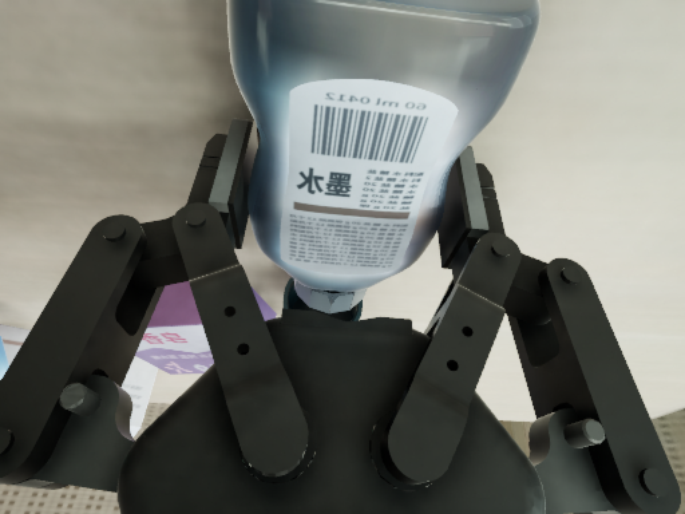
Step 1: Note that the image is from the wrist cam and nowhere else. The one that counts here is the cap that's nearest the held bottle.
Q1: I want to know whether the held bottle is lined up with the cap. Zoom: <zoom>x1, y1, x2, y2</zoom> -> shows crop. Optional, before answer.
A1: <zoom>80, 0, 480, 400</zoom>
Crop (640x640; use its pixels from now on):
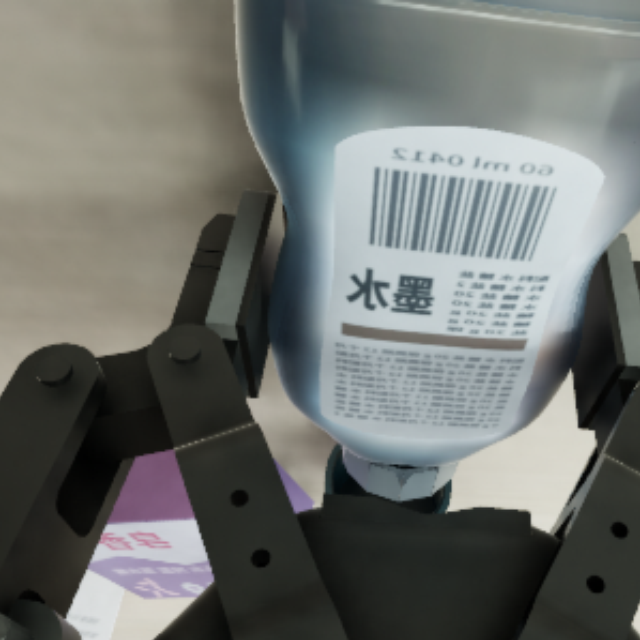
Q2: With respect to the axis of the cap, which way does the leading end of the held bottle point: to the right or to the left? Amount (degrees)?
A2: 1.1° left
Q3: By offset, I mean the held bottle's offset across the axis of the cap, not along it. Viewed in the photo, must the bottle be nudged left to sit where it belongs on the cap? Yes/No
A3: Yes
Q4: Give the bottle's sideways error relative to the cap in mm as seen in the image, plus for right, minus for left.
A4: +2 mm
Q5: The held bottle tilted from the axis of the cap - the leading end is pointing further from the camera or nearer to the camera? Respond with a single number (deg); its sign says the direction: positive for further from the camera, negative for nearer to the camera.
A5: 1.1
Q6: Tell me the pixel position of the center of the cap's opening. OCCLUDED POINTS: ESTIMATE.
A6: (388, 479)
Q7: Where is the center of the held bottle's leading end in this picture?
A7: (400, 445)
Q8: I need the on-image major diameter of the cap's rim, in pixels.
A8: 112
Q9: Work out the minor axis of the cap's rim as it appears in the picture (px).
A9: 97
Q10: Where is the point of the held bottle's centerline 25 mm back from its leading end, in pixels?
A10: (410, 397)
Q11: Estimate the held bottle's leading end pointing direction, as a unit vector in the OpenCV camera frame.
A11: [-0.12, 0.54, 0.83]
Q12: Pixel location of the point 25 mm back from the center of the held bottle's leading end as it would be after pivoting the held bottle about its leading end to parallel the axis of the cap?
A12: (408, 395)
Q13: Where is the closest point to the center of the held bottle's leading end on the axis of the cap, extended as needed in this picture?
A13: (392, 449)
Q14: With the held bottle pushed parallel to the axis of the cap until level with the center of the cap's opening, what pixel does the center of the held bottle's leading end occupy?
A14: (396, 476)
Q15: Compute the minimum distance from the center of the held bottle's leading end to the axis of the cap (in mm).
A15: 3
